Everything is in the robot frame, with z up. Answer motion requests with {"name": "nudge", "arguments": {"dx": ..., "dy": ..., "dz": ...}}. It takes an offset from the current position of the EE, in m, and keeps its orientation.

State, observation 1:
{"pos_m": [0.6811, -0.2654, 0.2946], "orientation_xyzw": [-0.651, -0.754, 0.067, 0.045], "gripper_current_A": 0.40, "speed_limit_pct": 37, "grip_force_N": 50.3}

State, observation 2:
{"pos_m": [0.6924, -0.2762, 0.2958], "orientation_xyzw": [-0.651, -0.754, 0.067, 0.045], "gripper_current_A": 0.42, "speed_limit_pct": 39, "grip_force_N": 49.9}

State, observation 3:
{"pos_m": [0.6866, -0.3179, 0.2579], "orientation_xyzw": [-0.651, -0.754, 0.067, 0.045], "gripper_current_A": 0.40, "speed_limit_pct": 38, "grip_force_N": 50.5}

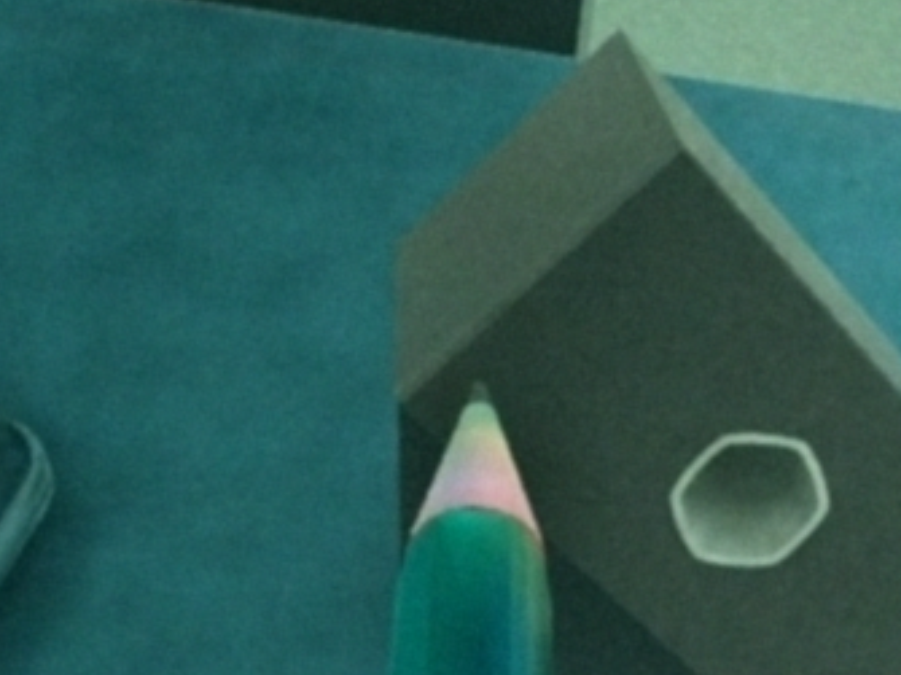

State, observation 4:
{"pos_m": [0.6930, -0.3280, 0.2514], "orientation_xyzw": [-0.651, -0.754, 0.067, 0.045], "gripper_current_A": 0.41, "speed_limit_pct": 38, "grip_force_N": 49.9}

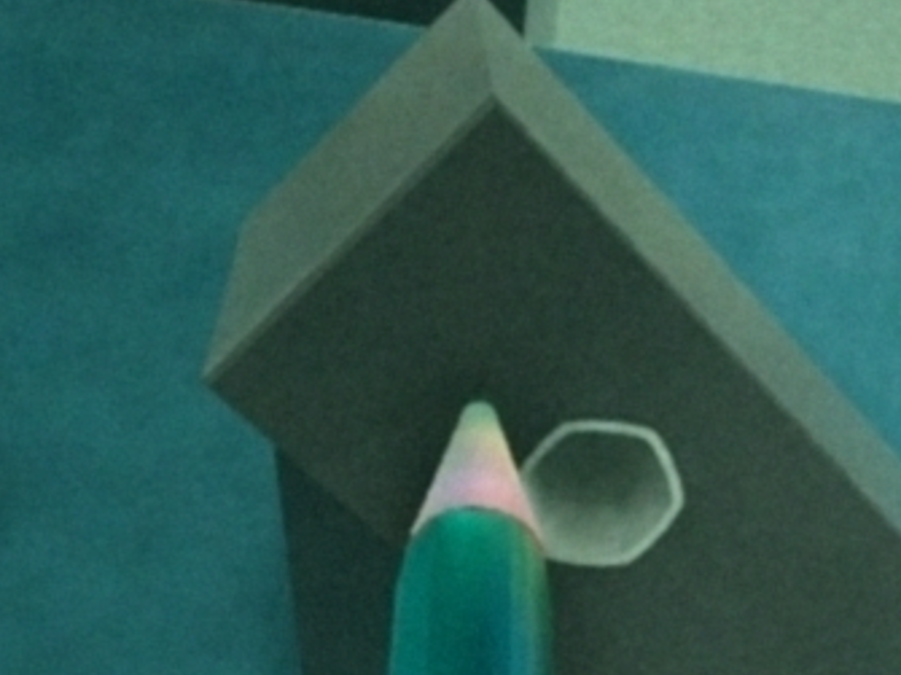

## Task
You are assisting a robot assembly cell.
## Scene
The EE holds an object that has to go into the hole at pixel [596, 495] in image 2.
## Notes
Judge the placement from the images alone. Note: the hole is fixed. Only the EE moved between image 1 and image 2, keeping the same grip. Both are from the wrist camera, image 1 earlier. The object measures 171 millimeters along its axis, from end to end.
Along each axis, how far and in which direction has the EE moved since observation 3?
[0.0064, -0.0101, -0.0065]
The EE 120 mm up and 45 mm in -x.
{"name": "nudge", "arguments": {"dx": -0.0450, "dy": 0.0000, "dz": 0.1200}}
